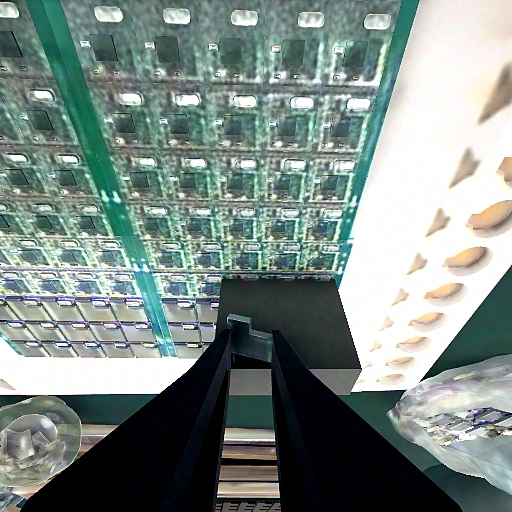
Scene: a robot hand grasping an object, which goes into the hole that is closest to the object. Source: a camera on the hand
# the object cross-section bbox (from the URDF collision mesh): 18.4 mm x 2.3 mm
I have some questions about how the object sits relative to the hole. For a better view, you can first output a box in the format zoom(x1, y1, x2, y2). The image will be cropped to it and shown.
zoom(170, 270, 320, 420)
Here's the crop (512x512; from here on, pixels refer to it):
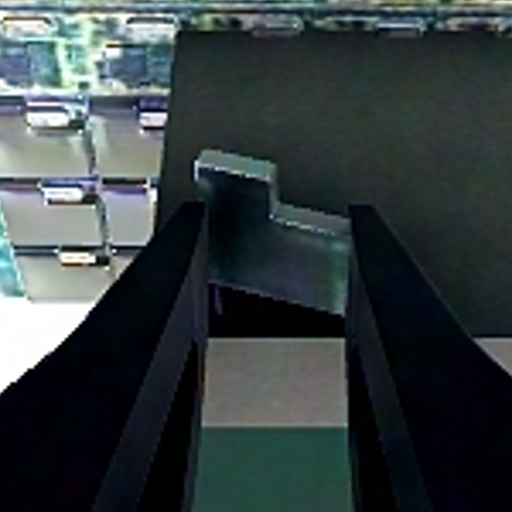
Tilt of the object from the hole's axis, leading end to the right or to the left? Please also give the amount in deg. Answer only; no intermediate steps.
Right, 0.3°
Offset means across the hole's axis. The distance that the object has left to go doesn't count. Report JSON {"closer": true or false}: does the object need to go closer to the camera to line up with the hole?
{"closer": false}
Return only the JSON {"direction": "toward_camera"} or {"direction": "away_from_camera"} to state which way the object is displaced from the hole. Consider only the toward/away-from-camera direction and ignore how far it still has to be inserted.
{"direction": "toward_camera"}
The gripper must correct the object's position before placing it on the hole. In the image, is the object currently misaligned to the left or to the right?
To the left
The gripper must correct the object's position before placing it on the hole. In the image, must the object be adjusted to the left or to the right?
To the right
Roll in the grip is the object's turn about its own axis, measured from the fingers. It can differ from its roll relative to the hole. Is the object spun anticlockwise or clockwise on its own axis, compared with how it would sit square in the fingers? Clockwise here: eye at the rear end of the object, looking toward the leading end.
Clockwise
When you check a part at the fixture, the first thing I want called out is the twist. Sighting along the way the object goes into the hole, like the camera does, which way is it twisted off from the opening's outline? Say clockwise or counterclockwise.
clockwise
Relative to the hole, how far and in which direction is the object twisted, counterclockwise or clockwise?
It's twisted 16.4° clockwise.
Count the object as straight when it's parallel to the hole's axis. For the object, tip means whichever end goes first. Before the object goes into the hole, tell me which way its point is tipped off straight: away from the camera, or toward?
Toward
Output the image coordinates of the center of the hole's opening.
(307, 290)
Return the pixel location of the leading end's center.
(277, 292)
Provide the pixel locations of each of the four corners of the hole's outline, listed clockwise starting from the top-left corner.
(217, 266), (396, 266), (400, 314), (214, 314)
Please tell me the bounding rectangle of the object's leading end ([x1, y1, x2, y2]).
[201, 267, 354, 319]
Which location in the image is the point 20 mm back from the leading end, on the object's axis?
(277, 173)
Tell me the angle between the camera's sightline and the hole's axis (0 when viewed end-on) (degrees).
29.9°
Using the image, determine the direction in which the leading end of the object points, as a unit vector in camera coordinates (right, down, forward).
[-0.01, 0.84, 0.55]
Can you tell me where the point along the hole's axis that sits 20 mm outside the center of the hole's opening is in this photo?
(311, 194)
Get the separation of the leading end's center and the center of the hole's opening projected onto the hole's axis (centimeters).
0.37 cm
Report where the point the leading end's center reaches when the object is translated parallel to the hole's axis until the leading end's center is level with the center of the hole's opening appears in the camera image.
(277, 308)
